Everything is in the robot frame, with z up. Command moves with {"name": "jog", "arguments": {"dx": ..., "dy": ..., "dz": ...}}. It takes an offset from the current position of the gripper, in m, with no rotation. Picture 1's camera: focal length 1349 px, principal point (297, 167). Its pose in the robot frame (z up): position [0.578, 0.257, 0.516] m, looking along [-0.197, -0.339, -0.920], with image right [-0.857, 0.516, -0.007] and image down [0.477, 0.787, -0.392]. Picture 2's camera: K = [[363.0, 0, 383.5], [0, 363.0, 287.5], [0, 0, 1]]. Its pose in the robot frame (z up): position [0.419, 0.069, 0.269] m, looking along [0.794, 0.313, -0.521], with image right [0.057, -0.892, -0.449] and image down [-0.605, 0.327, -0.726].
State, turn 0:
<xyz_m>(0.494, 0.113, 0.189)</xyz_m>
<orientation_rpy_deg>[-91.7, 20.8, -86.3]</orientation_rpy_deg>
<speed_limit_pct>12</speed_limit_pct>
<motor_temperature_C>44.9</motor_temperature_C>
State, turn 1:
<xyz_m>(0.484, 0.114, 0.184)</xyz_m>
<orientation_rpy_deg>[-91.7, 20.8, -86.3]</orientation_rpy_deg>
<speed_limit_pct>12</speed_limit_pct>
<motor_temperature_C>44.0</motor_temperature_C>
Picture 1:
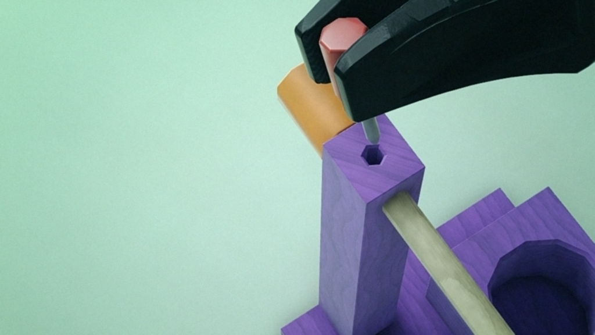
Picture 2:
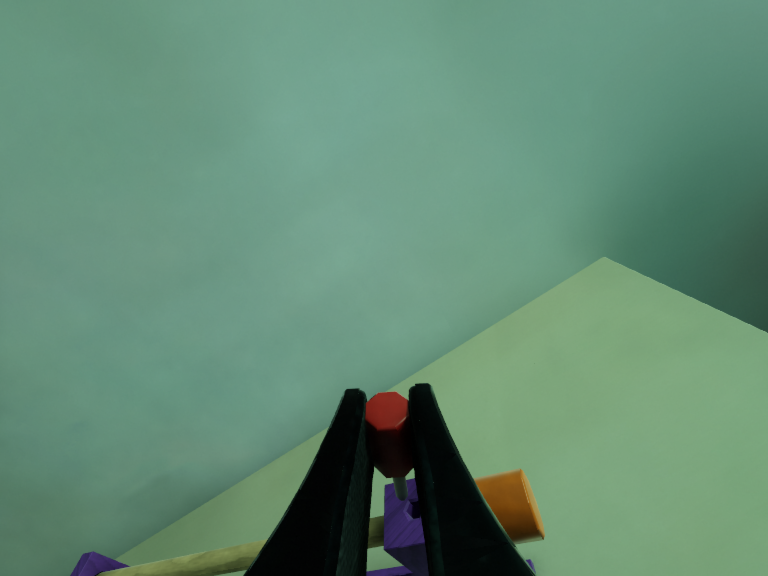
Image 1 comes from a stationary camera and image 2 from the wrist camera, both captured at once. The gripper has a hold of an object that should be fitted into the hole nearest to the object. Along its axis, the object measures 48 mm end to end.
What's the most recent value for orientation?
[-91.7, 20.8, -86.3]
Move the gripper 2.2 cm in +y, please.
{"name": "jog", "arguments": {"dx": 0.000, "dy": 0.022, "dz": 0.000}}
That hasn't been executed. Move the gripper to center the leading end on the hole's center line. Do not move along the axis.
{"name": "jog", "arguments": {"dx": 0.000, "dy": 0.000, "dz": 0.000}}
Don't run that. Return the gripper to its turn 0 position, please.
{"name": "jog", "arguments": {"dx": 0.010, "dy": -0.001, "dz": 0.005}}
